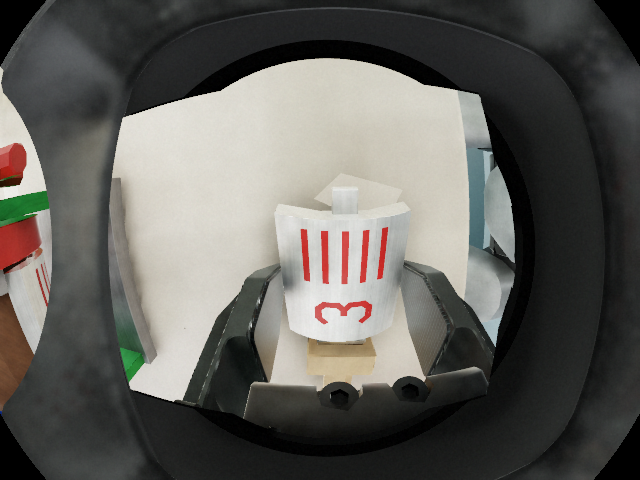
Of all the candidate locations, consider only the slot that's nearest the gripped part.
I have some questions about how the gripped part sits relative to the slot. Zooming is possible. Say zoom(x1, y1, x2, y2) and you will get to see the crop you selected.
zoom(210, 150, 460, 400)
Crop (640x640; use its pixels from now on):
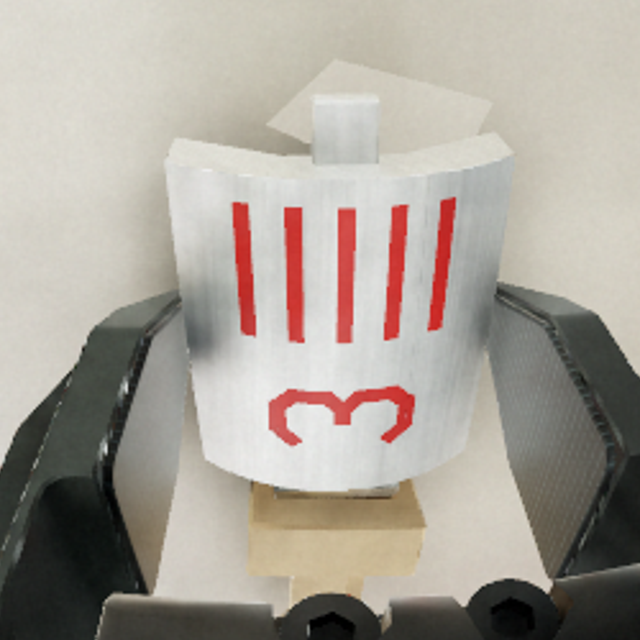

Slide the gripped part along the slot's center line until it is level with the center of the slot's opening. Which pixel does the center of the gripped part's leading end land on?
[335, 498]

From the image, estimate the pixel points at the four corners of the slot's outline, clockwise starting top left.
[274, 485], [392, 486], [395, 497], [274, 497]

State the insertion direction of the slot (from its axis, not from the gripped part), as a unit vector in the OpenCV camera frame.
[-0.04, 0.97, 0.25]

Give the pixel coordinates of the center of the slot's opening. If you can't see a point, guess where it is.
[335, 492]

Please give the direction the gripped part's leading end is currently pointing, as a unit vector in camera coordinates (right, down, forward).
[0.03, 0.89, 0.46]

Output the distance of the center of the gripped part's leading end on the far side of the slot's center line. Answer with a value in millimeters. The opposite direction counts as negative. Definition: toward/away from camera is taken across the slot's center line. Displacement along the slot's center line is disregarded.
-2.1

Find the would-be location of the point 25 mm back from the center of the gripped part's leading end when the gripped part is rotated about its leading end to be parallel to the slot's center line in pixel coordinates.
[347, 382]

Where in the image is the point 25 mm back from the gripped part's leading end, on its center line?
[339, 400]

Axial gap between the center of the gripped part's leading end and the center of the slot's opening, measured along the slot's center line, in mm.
1.6 mm

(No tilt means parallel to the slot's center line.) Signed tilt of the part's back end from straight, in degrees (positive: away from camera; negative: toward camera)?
-13°

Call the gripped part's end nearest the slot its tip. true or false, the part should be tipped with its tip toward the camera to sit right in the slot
true
